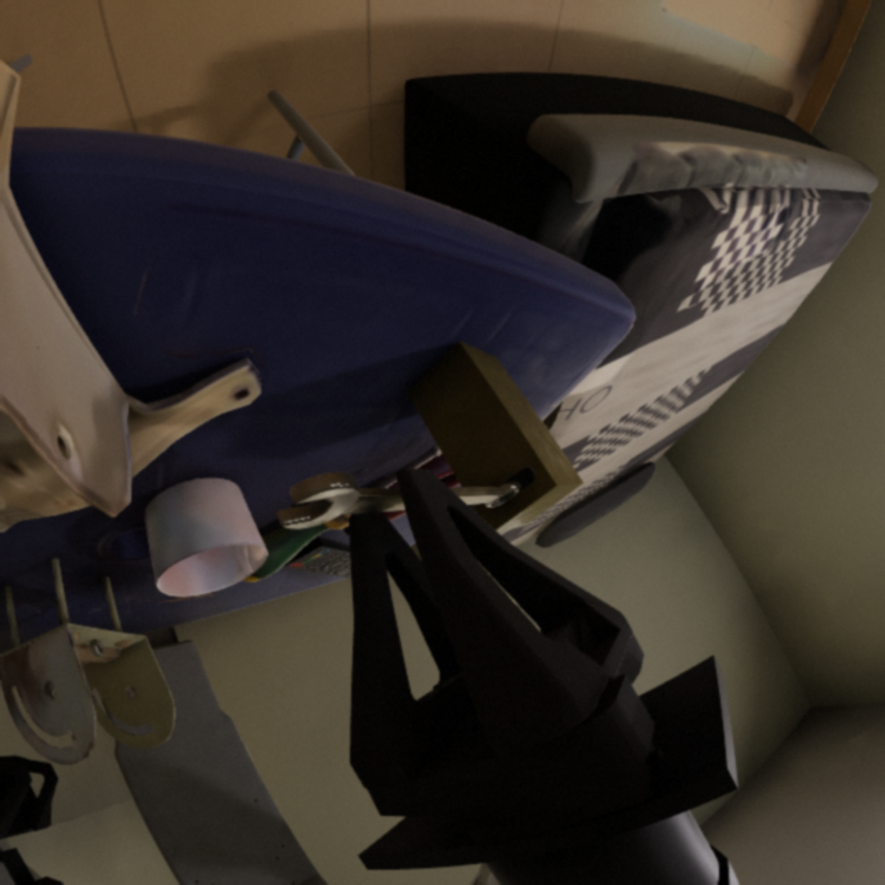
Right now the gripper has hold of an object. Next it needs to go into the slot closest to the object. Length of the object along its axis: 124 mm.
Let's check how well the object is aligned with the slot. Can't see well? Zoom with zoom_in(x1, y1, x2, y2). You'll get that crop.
zoom_in(420, 420, 560, 560)
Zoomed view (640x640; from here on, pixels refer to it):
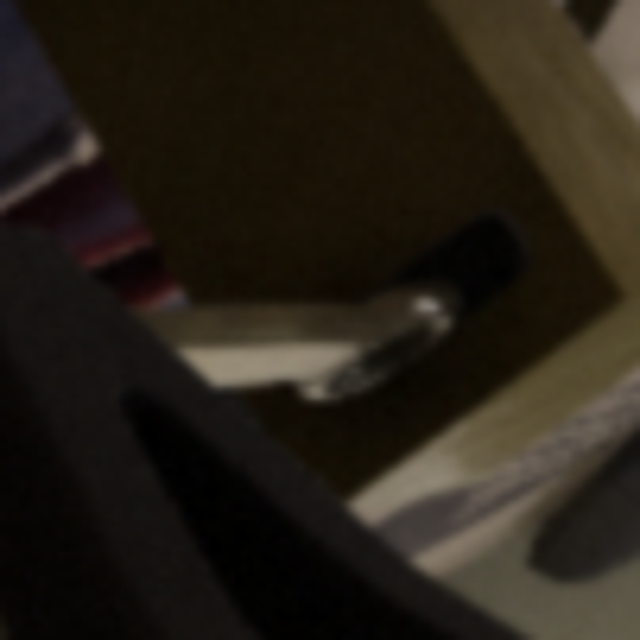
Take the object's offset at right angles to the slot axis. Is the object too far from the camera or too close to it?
Too far from the camera, by 2 mm.
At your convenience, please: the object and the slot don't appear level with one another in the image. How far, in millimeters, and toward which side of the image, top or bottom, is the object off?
Toward the bottom, 4 mm
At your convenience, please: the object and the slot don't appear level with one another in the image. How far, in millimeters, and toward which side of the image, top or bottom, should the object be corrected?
Toward the top, 4 mm
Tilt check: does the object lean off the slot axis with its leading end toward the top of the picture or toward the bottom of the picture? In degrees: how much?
down, 1°
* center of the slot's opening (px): [431, 294]
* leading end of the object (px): [416, 337]
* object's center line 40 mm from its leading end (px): [214, 350]
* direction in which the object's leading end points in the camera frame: [0.56, 0.07, 0.83]
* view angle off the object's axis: 25°
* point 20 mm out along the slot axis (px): [338, 300]
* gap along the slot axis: 1 mm
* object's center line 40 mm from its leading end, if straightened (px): [207, 358]
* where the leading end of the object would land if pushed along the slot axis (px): [419, 337]
